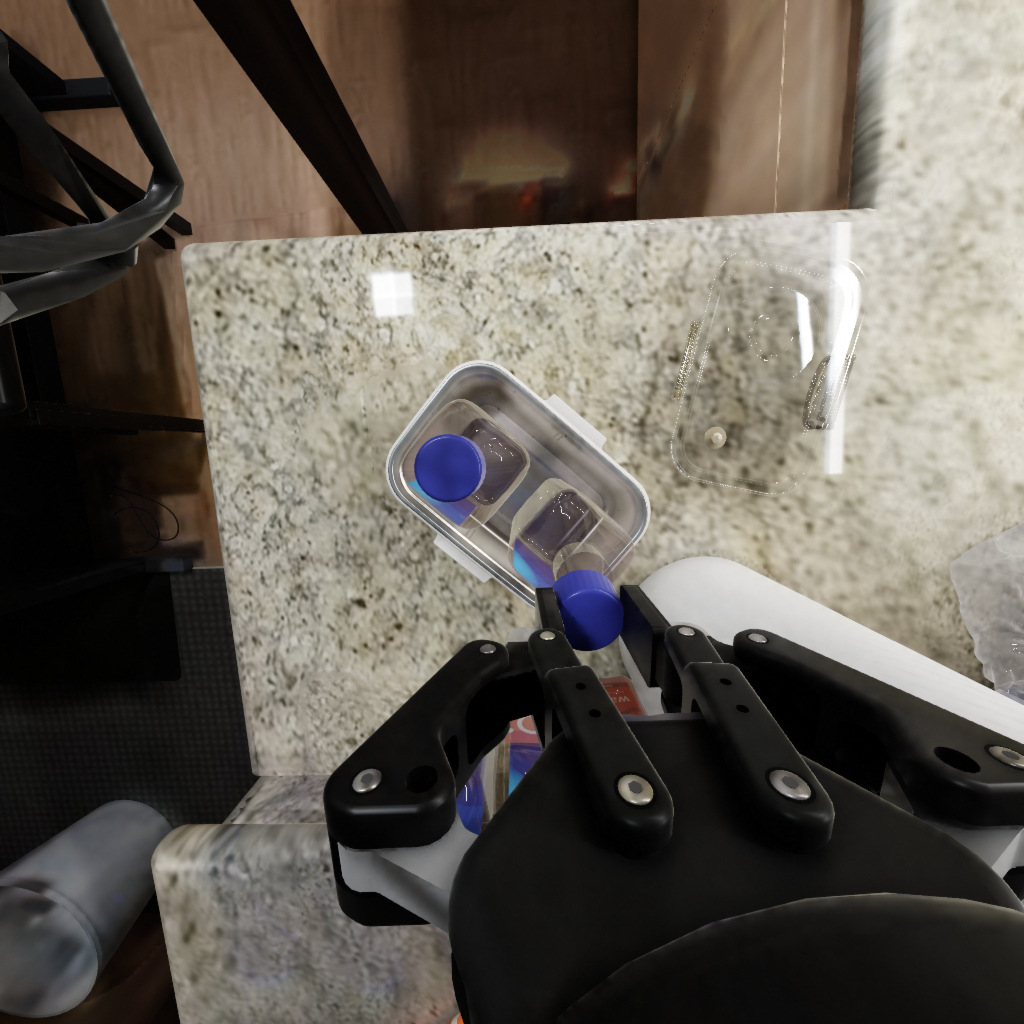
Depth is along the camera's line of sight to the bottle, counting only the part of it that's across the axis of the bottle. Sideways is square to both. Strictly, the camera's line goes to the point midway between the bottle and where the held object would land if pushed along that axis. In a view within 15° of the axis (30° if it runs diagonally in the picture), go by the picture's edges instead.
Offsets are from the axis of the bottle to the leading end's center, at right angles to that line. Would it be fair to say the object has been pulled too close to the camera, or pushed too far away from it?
pushed

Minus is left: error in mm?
-4.9 mm

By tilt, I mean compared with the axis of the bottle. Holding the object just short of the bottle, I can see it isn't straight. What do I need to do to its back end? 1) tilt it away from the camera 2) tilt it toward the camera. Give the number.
2

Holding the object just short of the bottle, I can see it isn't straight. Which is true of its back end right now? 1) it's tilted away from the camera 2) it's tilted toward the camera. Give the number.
1

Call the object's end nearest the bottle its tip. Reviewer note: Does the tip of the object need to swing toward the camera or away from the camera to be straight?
The tip needs to swing 10° away from the camera.
